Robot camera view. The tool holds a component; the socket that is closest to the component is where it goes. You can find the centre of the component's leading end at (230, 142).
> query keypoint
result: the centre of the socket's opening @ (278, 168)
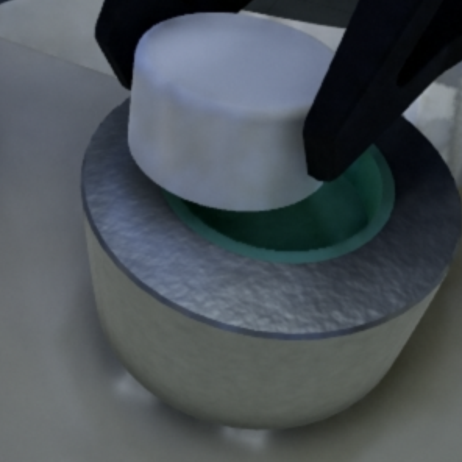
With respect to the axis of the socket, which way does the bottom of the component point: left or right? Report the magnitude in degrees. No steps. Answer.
left, 2°

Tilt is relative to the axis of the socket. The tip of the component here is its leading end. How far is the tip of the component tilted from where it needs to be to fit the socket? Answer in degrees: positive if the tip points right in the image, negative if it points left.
-2°

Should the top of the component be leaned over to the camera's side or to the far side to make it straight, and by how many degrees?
To the camera's side, 5 degrees.

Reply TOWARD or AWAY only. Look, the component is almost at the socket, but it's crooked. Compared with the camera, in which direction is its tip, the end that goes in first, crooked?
TOWARD
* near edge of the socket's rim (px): (269, 249)
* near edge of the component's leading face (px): (215, 209)
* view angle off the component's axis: 55°
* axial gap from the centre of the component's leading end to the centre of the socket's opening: 0.0034 m
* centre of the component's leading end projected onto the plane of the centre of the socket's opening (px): (228, 159)
